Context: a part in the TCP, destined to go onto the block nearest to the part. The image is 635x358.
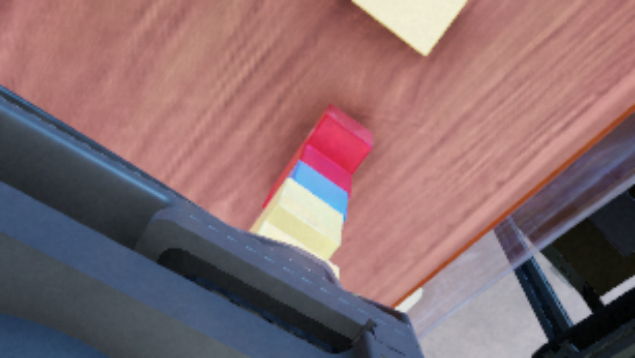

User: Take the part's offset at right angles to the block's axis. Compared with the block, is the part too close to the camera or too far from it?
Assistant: Too close

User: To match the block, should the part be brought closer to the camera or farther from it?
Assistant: Farther

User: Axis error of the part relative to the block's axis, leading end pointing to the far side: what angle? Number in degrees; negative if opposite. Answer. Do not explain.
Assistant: +6.2

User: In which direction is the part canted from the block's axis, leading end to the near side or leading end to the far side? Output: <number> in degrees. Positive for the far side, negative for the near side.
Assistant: +6.2
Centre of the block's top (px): (287, 252)
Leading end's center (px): (279, 278)
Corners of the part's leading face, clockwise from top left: (264, 219), (341, 268), (293, 332), (220, 287)
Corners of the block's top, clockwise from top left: (277, 200), (342, 244), (296, 300), (234, 260)
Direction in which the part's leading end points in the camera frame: [0.10, -0.38, 0.92]
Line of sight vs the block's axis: 26.4 deg
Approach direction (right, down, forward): [0.12, -0.48, 0.87]
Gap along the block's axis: 29.3 mm
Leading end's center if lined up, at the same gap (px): (276, 289)
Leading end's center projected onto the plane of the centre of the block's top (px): (290, 242)
